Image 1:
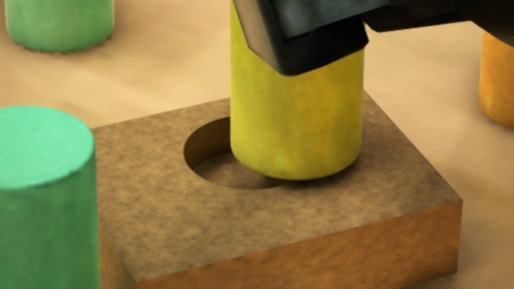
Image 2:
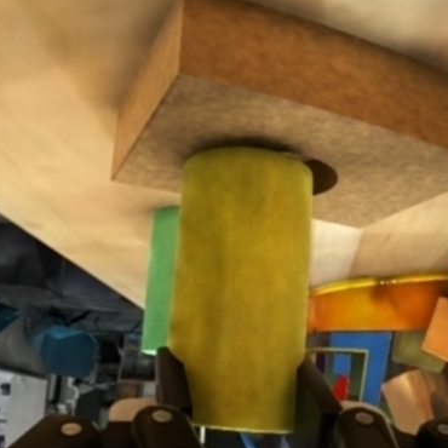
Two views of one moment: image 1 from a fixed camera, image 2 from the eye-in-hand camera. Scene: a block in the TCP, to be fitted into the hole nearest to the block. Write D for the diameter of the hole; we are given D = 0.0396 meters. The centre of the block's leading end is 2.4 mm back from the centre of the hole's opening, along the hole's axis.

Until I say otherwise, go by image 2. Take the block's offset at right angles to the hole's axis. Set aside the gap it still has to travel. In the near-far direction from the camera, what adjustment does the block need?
Move it farther from the camera.
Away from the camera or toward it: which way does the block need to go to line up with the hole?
away
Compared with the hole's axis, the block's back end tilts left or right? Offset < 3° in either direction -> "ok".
ok
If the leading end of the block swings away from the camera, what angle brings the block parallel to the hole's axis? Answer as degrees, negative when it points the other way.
+1
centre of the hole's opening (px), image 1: (250, 151)
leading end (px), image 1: (295, 146)
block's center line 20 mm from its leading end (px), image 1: (297, 87)
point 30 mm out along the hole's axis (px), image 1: (251, 63)
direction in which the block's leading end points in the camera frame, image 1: [-0.01, 0.85, 0.53]
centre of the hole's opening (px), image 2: (274, 177)
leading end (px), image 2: (248, 171)
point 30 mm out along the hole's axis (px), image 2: (271, 271)
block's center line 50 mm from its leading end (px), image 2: (236, 340)
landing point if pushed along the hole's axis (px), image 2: (248, 163)
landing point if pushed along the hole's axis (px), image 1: (295, 153)
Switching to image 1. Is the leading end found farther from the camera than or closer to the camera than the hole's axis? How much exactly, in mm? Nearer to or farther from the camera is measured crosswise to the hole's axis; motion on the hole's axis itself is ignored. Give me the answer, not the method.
closer, 1 mm
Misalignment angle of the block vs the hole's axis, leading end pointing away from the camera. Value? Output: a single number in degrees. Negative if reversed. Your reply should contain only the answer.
-2
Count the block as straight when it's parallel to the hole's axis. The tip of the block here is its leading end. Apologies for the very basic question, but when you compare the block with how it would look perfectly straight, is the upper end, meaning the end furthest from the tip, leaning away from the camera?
Yes
